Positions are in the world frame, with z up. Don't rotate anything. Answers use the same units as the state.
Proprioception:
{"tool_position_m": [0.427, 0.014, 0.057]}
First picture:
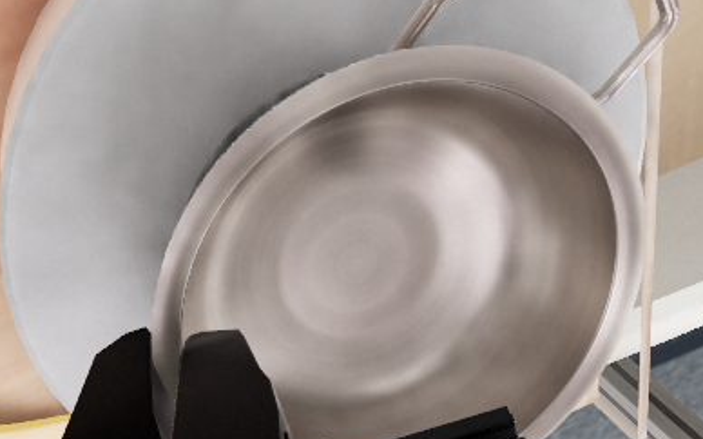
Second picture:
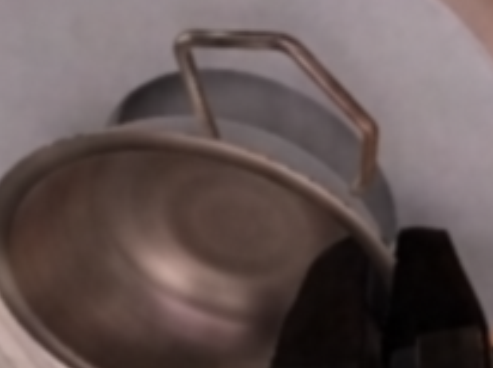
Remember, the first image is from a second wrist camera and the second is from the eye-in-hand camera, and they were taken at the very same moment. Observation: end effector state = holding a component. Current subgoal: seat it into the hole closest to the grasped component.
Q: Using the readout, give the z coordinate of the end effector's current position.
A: 0.057 m
